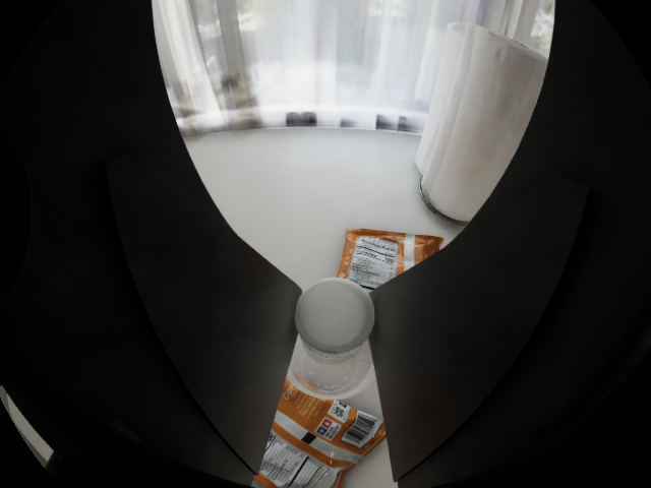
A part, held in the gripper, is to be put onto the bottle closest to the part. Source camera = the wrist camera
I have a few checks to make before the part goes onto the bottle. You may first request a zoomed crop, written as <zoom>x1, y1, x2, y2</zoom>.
<zoom>270, 250, 410, 390</zoom>
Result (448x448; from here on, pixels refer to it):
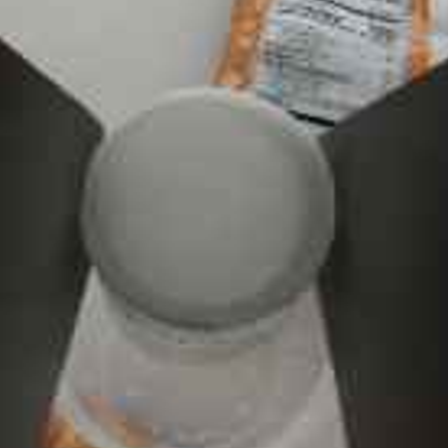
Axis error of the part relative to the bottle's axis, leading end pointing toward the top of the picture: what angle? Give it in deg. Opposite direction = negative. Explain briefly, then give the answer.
Leading end at [206, 233]
10 mm back along its center line: [208, 213]
If it were straight, that would be at [209, 210]
The difference has a component of 2.4 px toward the bottom of the picture
At about 8.48 px/mm, that's 2.4 / 8.48 = 0.3 mm
Its upper end leans asin(0.3 / 10) = 2° that way, so its leading end points toward the top of the picture
Answer: 2
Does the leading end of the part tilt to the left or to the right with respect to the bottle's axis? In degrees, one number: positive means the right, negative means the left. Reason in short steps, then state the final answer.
Leading end at [206, 233]
10 mm back along its center line: [208, 213]
If it were straight, that would be at [209, 210]
The difference has a component of 0.9 px to the left
At about 8.95 px/mm, that's 0.9 / 8.95 = 0.1 mm
Its upper end leans asin(0.1 / 10) = 1° that way, so its leading end points to the right
Answer: 1
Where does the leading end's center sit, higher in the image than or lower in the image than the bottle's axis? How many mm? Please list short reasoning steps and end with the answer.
Leading end at [206, 233], bottle at [201, 264]
Gap along the axis ≈ 15.7 mm
Pushed straight on, it lands at [202, 260]
Its miss has a component of 3.9 px toward the top of the picture
Scale that way ≈ 6.75 px/mm
Offset = 3.9 / 6.75 = 0.6 mm
Answer: 0.6 mm higher
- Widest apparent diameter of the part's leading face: 229 px
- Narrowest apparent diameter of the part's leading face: 218 px
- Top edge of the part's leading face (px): [204, 126]
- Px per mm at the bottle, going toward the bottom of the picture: 6.8
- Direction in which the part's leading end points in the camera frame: [0.01, 0.52, 0.85]
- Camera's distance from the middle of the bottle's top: 11.4 cm
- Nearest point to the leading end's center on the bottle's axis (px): [205, 237]
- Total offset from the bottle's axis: 0.6 mm
